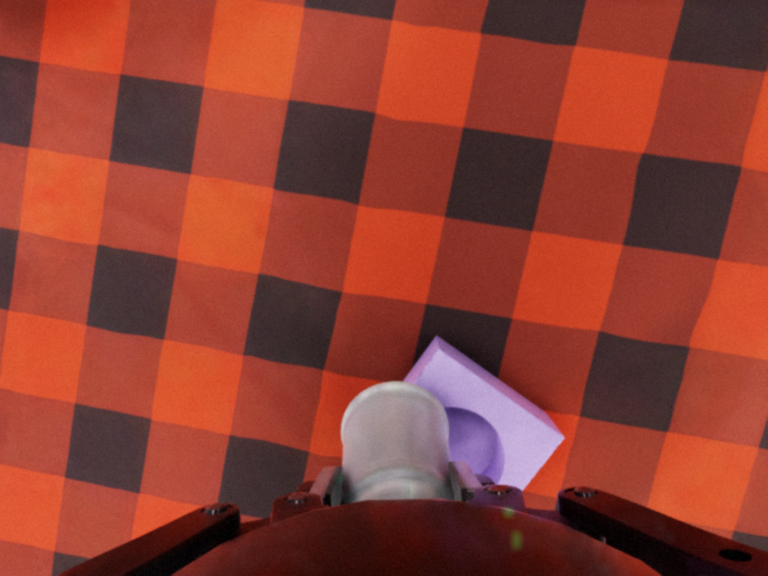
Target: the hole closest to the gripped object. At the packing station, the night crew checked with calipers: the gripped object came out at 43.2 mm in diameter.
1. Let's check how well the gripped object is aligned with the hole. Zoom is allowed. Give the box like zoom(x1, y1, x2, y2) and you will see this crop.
zoom(220, 176, 620, 576)
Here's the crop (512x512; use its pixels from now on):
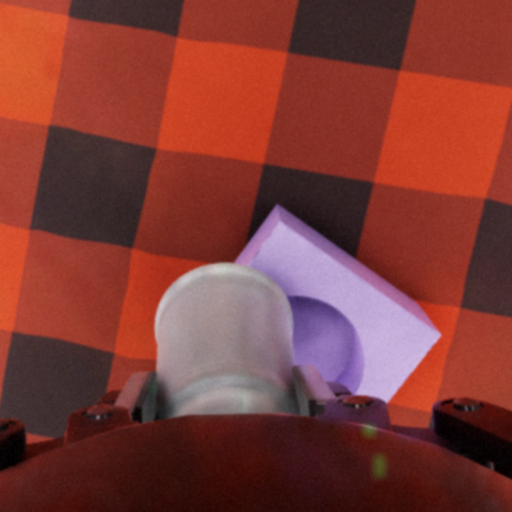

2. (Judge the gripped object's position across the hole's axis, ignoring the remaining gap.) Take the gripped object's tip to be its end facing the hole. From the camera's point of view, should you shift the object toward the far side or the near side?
The far side

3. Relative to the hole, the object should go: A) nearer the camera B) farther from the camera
B

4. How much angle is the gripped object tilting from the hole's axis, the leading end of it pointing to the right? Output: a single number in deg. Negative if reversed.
-4

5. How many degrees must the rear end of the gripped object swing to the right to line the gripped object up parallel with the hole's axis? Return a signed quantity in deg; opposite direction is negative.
-4

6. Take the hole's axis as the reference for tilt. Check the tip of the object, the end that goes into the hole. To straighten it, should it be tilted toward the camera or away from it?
Away from it
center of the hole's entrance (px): (295, 361)
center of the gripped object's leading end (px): (223, 322)
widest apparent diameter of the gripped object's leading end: 136 px
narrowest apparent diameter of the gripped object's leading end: 117 px
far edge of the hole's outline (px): (296, 426)
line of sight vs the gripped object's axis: 34 degrees
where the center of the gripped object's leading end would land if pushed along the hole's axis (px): (224, 315)
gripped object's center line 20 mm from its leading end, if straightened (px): (219, 349)
